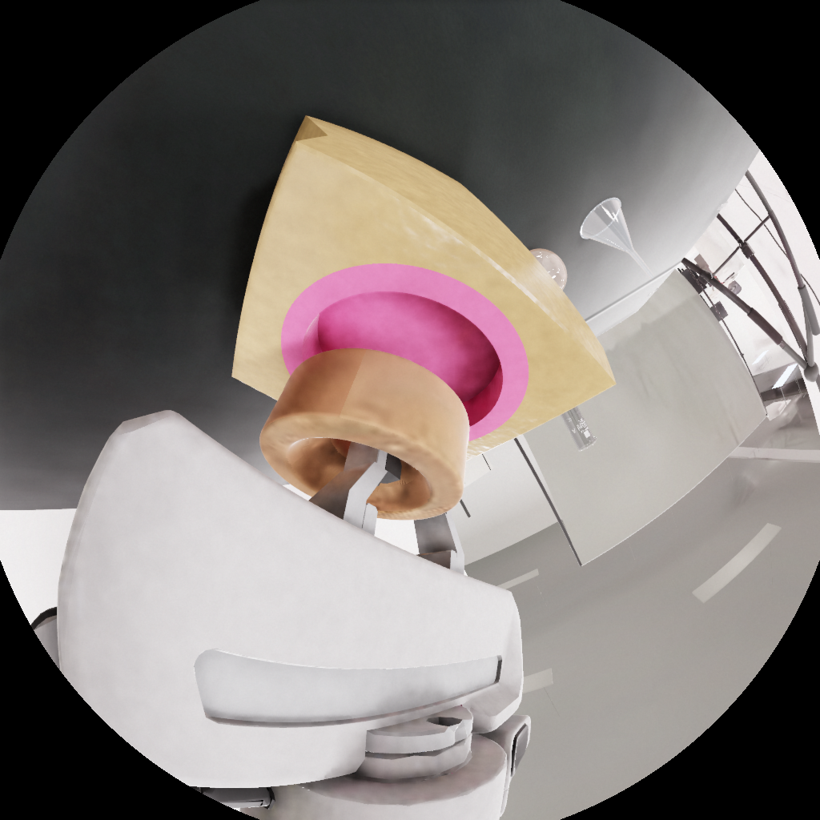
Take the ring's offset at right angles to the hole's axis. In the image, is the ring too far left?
Yes

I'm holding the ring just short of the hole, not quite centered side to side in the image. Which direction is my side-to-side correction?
Rightward.

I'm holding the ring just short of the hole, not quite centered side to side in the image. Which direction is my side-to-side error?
Leftward.

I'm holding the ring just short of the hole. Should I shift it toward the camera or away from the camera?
I should shift it toward the camera.

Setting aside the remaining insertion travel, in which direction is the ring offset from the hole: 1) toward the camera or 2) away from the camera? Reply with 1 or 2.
2

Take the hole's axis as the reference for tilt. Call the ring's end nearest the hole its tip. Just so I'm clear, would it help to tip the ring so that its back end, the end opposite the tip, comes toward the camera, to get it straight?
No

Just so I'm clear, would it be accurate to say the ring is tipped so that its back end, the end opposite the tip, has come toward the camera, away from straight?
Yes
